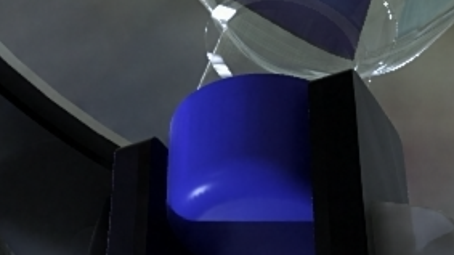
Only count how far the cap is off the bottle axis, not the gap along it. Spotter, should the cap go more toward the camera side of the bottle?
No
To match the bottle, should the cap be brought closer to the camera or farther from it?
Farther
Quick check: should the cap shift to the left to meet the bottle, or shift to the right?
It should shift to the left.
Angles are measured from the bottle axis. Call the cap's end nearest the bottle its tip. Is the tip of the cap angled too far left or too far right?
Too far left
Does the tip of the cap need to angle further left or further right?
Further right
